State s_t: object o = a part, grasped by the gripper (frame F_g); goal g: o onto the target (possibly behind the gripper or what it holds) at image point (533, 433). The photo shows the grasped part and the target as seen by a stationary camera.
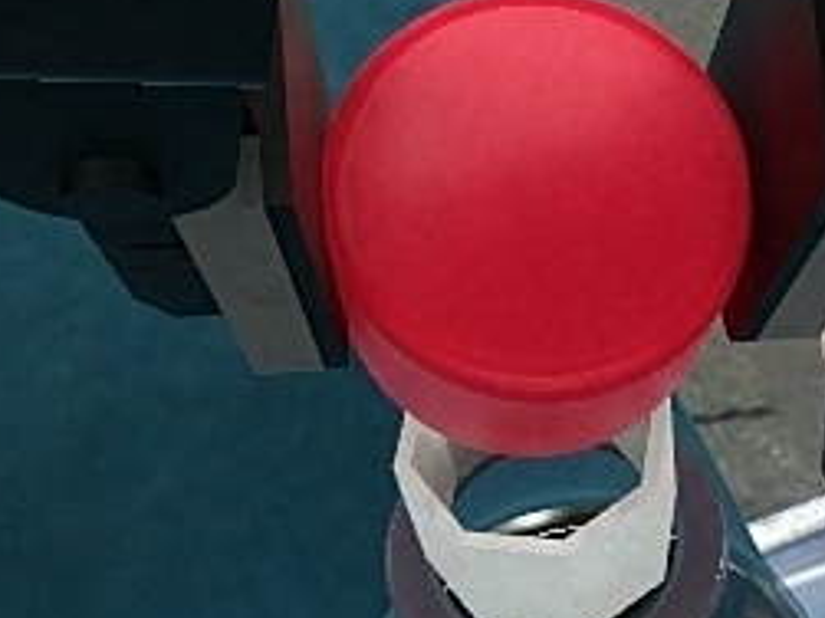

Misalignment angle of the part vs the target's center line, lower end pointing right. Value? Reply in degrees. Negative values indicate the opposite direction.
-5
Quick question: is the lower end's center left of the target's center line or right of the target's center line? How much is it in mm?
right, 2.2 mm
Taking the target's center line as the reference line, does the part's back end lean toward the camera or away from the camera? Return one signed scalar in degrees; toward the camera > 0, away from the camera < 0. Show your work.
If it were straight, the part would be seen about 37° from end-on
It's seen about 18° from end-on
Its back end leans 37 - 18 = 19° toward the camera, so its lower end points away from the camera
Answer: 19
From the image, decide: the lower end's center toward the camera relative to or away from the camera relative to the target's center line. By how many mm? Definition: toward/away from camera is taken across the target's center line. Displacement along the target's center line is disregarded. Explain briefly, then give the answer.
Lower end at (528, 273), target at (533, 433)
Gap along the axis ≈ 15.7 mm
Pushed straight on, it lands at (548, 377)
Its miss has a component of 51.5 px away from the camera
Scale that way ≈ 9.61 px/mm
Offset = 51.5 / 9.61 = 5.4 mm
Answer: away, 5.4 mm
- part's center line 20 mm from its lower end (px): (541, 184)
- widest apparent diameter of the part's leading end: 375 px
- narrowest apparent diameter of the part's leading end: 355 px
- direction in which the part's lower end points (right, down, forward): [-0.14, 0.17, 0.98]
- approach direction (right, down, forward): [0.03, 0.47, 0.88]
